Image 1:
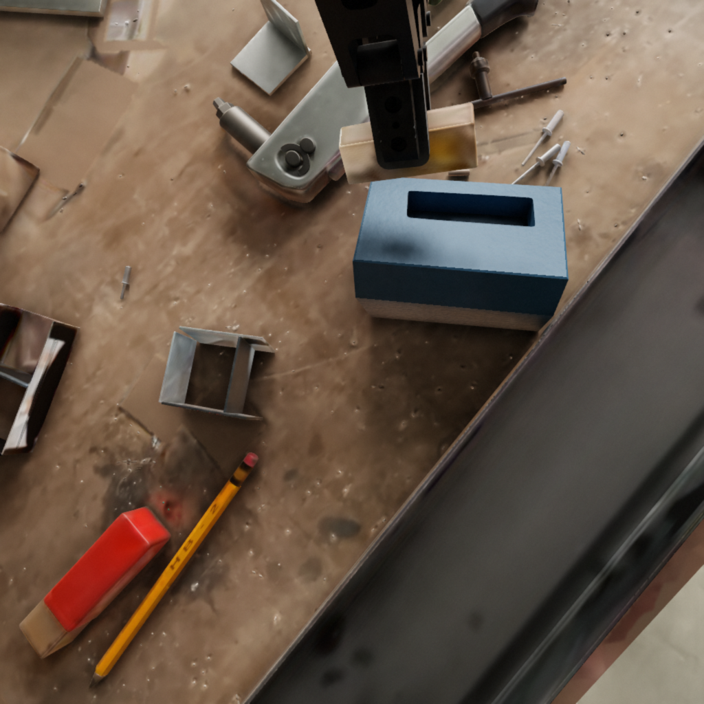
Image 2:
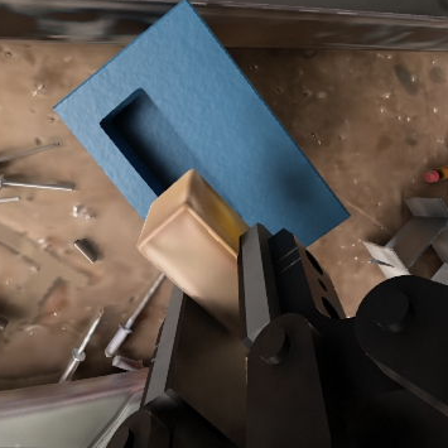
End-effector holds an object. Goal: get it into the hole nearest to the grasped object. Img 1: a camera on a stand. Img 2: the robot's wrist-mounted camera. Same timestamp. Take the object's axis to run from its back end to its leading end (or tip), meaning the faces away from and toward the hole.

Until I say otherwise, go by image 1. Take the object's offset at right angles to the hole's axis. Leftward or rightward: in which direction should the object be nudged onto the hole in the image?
Rightward
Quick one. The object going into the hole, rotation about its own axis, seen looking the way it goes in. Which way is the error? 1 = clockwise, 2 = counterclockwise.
2
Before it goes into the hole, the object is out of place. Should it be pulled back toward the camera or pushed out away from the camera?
Pushed out
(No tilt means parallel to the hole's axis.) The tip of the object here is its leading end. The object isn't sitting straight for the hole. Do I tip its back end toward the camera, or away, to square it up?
Toward
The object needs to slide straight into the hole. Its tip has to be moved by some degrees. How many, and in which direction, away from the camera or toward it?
5 degrees, away from the camera.
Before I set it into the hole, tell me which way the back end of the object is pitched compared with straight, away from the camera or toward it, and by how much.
Away from the camera by 5°
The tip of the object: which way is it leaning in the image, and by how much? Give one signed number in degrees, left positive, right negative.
-11°
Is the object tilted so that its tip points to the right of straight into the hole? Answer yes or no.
yes
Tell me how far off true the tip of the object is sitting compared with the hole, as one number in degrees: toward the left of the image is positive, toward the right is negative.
-11°
